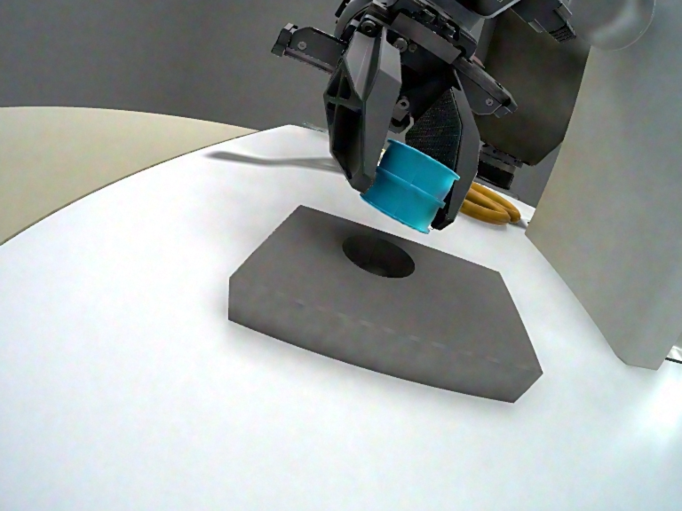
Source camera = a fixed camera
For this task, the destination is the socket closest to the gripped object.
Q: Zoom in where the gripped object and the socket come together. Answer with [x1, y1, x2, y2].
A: [280, 110, 490, 320]
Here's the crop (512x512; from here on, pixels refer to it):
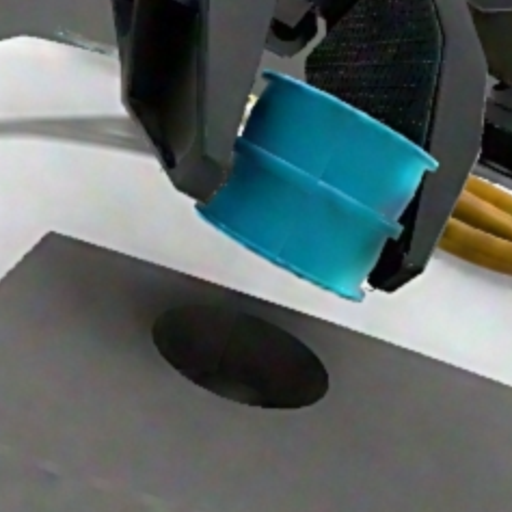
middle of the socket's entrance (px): [242, 352]
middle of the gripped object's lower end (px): [278, 252]

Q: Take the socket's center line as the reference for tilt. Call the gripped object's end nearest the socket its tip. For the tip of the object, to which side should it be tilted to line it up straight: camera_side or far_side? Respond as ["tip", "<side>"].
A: ["tip", "far_side"]

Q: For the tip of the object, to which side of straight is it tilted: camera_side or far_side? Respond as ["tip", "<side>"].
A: ["tip", "camera_side"]

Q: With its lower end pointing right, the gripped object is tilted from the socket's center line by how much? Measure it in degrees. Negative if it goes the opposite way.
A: -9

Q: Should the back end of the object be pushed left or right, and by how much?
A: Left, 9°
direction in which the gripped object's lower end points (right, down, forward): [-0.44, 0.84, 0.33]
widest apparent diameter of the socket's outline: 187 px
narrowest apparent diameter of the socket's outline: 87 px
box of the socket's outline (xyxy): [151, 304, 328, 409]
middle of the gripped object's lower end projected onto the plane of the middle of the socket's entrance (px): [241, 352]
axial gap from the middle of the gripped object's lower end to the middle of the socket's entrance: 13 mm
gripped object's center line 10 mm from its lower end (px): [323, 169]
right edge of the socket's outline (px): [329, 385]
